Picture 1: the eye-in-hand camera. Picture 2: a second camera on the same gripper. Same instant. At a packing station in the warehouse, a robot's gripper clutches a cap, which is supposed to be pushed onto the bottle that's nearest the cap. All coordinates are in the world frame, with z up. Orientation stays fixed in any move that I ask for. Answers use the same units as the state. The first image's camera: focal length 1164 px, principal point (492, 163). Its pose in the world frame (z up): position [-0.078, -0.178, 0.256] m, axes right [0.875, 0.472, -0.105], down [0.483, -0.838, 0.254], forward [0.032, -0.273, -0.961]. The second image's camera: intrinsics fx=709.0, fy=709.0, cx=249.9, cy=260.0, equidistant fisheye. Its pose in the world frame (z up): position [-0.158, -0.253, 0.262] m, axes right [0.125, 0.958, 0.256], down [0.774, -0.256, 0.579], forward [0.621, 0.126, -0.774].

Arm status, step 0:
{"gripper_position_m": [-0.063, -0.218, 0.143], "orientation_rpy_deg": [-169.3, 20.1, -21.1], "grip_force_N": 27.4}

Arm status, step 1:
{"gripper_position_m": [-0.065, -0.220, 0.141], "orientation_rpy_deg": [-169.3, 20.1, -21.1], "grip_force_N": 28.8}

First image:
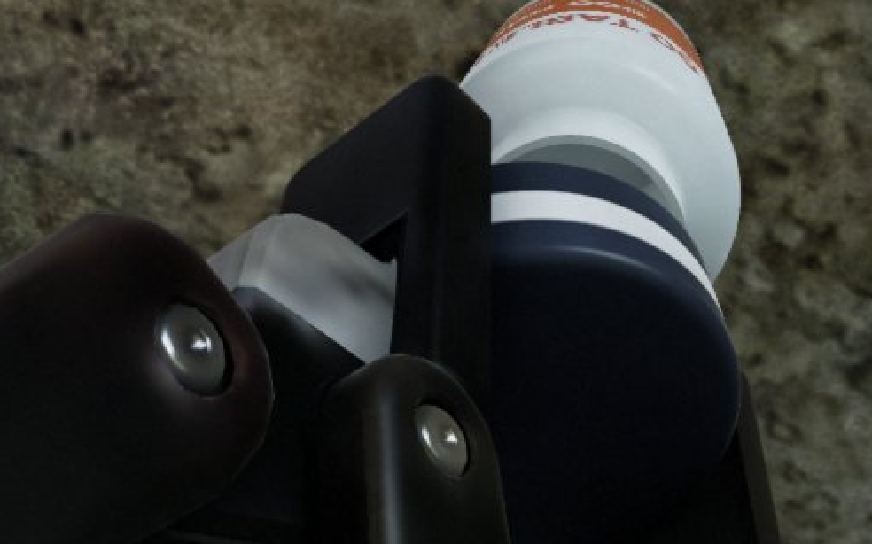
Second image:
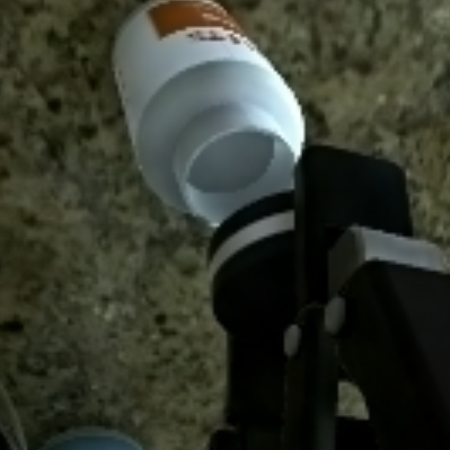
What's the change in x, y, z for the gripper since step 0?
[-0.002, -0.002, -0.002]

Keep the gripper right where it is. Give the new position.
[-0.065, -0.220, 0.141]
